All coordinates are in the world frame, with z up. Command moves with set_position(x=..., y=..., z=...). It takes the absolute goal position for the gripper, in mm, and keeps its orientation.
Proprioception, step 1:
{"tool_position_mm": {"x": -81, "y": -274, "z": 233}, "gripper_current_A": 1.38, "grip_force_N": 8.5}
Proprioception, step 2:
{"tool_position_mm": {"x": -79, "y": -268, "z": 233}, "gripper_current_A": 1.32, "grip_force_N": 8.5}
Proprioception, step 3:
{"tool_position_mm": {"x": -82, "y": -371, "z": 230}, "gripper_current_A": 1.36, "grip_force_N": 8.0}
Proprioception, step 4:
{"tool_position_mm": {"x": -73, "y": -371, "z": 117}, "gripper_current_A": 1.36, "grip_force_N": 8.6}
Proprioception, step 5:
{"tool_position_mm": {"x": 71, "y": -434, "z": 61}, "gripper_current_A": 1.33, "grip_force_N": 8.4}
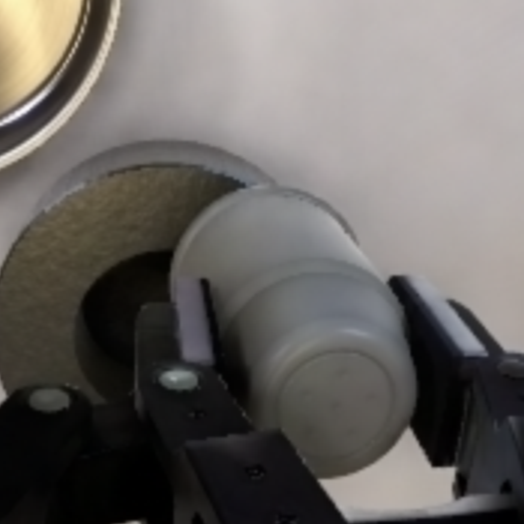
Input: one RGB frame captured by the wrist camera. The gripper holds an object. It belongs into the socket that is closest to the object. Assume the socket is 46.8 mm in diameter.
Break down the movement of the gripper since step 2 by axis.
{"x": 150, "y": -166, "z": -172}
